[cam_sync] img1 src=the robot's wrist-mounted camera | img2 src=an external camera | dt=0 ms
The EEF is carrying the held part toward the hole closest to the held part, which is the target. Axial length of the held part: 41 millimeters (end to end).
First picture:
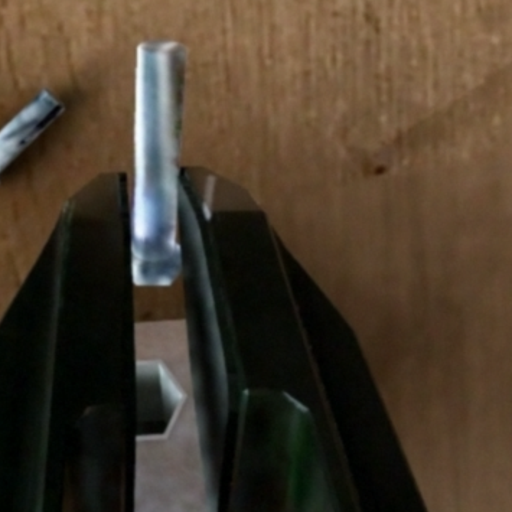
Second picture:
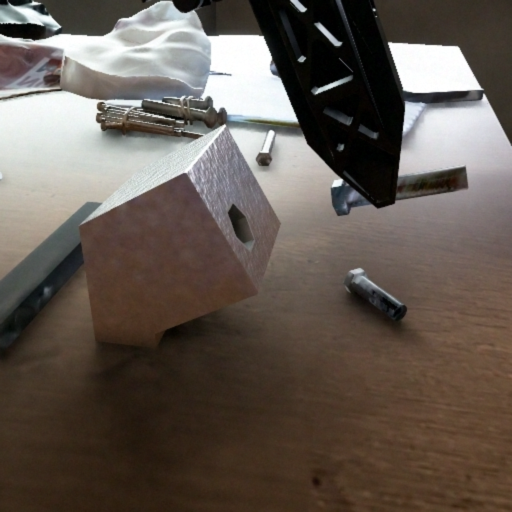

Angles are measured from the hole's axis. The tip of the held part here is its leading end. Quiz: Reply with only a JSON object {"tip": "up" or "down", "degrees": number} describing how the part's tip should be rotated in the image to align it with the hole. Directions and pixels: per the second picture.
{"tip": "down", "degrees": 14}

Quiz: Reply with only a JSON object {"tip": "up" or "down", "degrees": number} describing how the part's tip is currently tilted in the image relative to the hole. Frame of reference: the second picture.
{"tip": "up", "degrees": 14}

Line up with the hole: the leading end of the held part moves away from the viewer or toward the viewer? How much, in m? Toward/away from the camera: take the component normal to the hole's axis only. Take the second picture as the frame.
0.003 m away

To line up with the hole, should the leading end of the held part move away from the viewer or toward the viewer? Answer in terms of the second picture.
away

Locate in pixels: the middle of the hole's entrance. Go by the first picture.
(140, 398)

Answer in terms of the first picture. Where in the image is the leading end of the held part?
(151, 268)

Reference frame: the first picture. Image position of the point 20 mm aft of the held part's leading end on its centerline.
(157, 167)

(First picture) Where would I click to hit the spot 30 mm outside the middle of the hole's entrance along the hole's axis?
(128, 303)

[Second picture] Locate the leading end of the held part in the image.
(334, 198)

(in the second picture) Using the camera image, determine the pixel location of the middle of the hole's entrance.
(241, 226)

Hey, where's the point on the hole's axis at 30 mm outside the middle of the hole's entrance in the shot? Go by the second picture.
(317, 192)

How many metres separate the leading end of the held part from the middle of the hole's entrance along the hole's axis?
0.035 m

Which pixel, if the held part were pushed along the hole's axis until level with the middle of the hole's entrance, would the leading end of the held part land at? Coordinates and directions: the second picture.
(242, 238)

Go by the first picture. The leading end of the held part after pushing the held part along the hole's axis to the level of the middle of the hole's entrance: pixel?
(162, 384)

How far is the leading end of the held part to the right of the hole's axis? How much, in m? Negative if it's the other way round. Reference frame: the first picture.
0.005

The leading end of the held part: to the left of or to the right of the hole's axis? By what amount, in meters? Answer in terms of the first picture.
0.005 m right

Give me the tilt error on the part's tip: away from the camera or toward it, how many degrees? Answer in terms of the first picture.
Toward the camera, 12°

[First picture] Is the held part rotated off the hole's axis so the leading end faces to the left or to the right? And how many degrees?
7° left

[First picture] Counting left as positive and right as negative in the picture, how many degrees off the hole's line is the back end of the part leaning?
-7°
